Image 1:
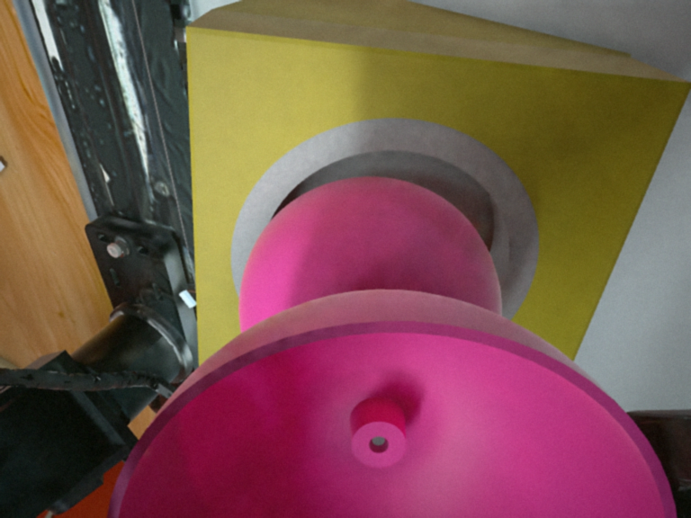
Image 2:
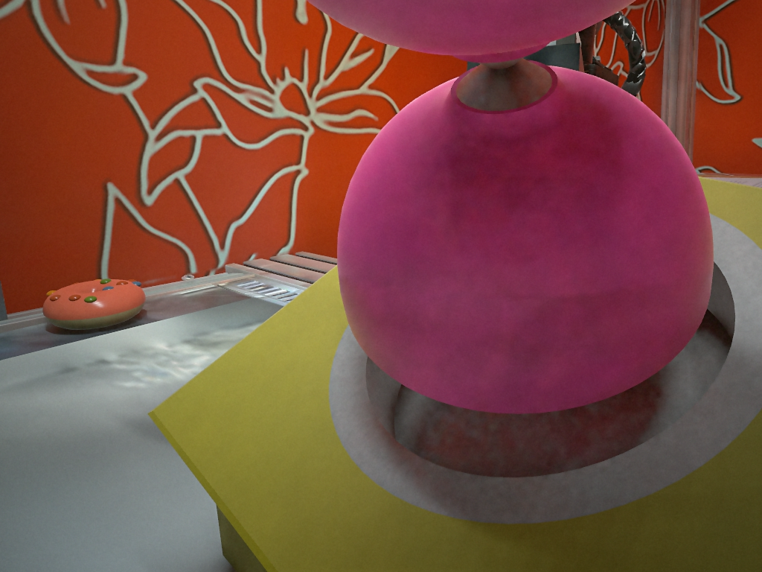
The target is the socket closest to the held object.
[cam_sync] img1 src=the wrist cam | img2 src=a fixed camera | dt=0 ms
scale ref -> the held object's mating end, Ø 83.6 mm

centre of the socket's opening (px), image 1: (385,269)
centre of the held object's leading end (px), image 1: (368,302)
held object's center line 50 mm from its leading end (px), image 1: (375,382)
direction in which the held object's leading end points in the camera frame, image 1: [0.01, -0.31, 0.95]
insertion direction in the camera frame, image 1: [-0.03, -0.52, 0.86]
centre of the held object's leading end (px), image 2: (516,265)
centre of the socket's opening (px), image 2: (533,324)
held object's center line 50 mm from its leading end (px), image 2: (502,72)
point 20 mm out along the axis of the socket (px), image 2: (511,258)
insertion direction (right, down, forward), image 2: [0.36, 0.75, 0.56]
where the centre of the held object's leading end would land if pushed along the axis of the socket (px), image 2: (528,301)
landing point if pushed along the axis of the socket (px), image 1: (366,283)
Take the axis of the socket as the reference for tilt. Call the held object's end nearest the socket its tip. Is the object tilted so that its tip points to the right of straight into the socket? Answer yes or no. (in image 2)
no
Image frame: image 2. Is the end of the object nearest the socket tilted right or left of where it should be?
left
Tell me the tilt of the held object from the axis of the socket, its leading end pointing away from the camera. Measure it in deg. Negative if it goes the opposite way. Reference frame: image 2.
+8.2
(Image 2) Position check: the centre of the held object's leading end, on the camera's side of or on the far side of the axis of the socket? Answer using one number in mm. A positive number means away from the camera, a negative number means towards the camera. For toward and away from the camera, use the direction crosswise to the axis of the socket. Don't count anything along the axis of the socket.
+8.5
